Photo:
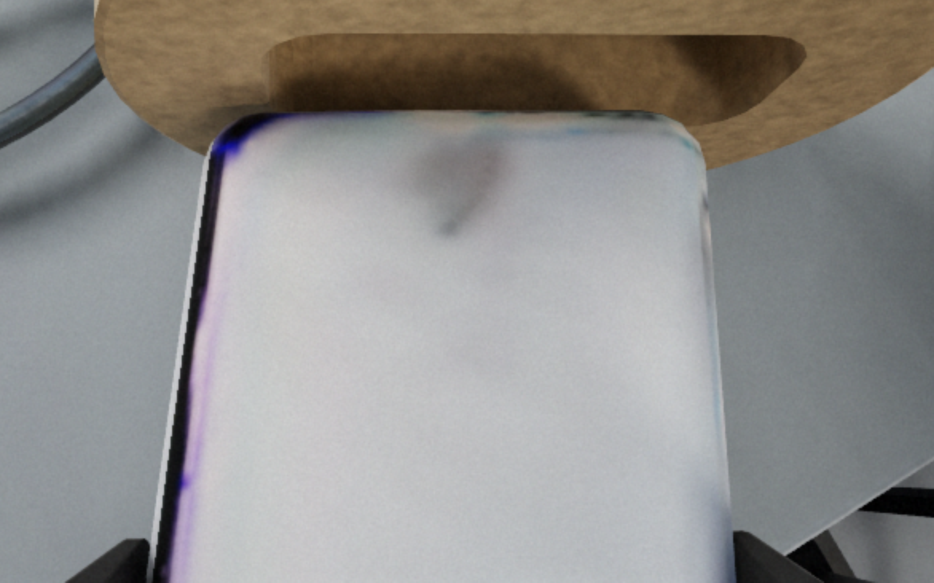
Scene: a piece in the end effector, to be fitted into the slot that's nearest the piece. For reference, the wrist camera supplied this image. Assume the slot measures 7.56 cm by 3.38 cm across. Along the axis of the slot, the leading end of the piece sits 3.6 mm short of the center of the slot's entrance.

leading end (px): (454, 136)
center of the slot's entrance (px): (528, 87)
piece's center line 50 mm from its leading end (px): (443, 465)
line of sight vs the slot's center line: 67 deg
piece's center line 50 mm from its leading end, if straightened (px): (470, 468)
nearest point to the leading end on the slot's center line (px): (530, 110)
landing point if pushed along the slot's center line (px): (453, 114)

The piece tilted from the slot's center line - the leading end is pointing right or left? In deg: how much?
right, 4 deg

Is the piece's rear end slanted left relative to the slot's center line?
yes

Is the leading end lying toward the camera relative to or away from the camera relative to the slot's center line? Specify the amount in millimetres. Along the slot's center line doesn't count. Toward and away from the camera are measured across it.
away, 8 mm

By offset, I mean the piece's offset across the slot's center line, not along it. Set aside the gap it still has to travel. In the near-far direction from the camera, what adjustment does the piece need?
Move it nearer the camera.

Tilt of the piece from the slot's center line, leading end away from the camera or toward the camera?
away

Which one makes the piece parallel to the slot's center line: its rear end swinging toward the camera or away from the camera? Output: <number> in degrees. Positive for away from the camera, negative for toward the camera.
8

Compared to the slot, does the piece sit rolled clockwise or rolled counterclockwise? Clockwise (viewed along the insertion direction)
counterclockwise

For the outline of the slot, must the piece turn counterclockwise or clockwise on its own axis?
clockwise
